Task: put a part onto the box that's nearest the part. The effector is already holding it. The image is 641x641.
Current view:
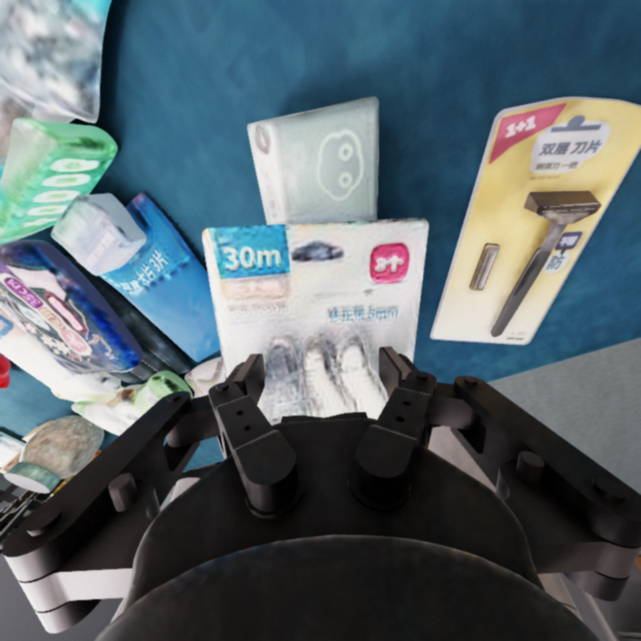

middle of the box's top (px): (328,323)
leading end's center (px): (322,363)
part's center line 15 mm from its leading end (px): (323,374)
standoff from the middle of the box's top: 49 mm
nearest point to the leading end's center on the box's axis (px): (322,363)
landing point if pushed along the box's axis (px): (328,323)
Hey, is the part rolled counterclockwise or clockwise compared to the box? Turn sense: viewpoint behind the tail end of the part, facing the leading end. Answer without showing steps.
clockwise
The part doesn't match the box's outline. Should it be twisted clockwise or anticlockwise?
anticlockwise
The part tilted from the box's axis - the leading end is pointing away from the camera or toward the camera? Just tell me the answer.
away
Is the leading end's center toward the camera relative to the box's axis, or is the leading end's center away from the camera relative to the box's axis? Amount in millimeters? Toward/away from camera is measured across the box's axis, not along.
0 mm
